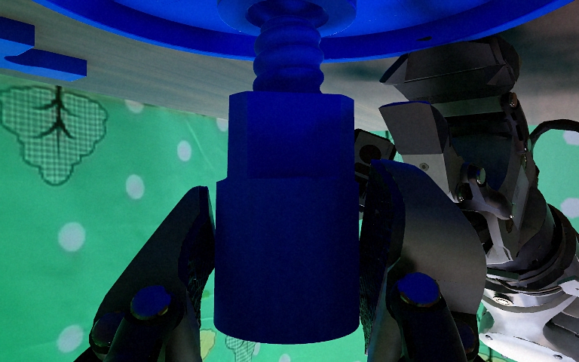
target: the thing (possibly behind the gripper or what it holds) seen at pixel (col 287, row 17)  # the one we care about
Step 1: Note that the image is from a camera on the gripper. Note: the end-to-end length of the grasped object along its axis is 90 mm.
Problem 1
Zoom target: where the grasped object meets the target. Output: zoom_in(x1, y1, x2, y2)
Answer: zoom_in(120, 0, 460, 340)
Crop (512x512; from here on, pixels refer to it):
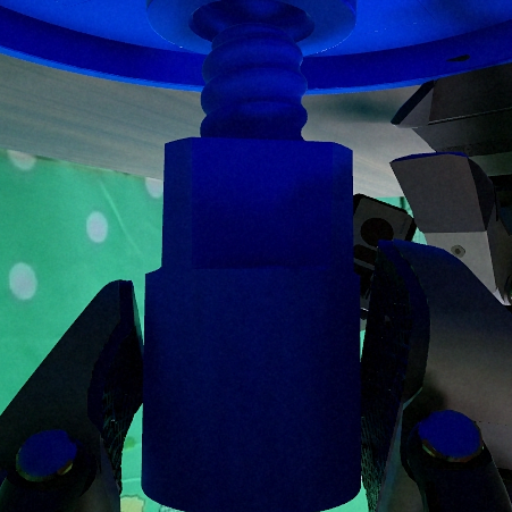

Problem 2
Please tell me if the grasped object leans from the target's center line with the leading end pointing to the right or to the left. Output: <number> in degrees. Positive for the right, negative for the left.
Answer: -1

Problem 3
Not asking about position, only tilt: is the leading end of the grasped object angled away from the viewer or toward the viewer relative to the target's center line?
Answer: away

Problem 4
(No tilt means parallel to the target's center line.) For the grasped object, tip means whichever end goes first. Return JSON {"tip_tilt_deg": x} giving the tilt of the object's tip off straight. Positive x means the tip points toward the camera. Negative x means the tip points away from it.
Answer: {"tip_tilt_deg": -5}

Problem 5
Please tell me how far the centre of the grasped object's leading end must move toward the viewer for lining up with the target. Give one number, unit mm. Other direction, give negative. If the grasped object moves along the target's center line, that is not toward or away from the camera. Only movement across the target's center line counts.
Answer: -0.5

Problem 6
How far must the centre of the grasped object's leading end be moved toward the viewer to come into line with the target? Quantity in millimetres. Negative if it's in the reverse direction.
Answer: -0.5

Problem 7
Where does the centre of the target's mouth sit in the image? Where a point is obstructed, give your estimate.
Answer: (252,26)

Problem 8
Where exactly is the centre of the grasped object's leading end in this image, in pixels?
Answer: (254,40)

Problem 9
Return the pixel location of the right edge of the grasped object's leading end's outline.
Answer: (296,41)

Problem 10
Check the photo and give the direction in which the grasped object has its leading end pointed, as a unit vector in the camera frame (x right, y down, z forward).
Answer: [0.01, -1.00, 0.07]

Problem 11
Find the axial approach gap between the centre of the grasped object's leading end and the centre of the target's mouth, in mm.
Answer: 3.2

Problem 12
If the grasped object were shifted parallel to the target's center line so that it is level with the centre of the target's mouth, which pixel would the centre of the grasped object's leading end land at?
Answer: (254,25)

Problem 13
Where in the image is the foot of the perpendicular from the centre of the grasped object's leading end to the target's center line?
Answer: (252,41)

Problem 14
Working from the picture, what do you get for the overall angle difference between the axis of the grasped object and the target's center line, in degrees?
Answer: 5
